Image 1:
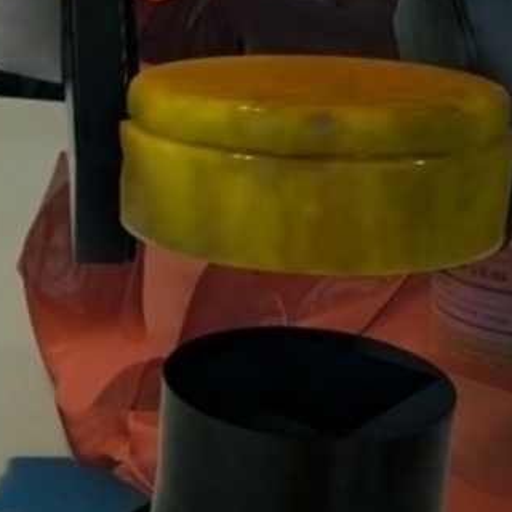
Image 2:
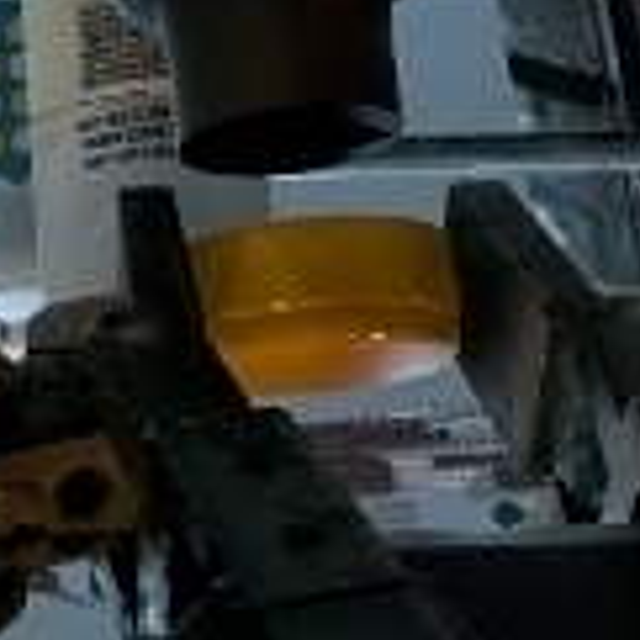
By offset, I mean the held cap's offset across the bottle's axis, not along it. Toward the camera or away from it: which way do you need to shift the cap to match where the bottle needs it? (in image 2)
Away
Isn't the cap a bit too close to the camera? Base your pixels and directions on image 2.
Yes
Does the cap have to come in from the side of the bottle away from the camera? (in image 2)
No
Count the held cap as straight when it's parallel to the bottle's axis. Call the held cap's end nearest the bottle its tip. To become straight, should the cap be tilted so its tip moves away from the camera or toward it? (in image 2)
It should be tilted so its tip moves toward the camera.
